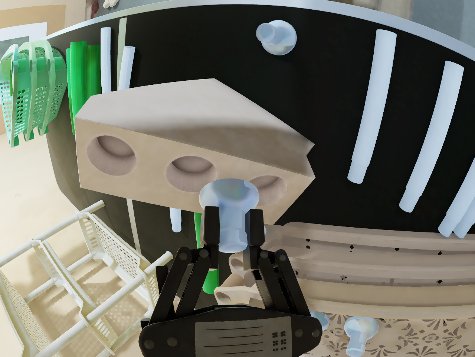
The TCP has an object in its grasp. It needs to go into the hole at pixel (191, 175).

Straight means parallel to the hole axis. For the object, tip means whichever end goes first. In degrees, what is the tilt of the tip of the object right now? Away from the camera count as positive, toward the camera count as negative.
-7°

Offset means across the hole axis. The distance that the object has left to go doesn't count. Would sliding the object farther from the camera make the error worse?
No

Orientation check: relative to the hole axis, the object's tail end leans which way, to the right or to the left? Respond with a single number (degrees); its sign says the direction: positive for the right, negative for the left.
-1
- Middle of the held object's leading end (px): (228, 195)
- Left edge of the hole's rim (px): (166, 175)
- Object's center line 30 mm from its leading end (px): (231, 243)
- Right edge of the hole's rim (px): (217, 175)
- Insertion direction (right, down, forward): [-0.09, -0.72, 0.68]
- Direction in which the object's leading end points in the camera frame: [-0.06, -0.81, 0.59]

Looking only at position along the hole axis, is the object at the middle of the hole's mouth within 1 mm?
No
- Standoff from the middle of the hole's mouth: 26 mm
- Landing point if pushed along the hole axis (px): (226, 165)
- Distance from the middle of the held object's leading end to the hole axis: 26 mm
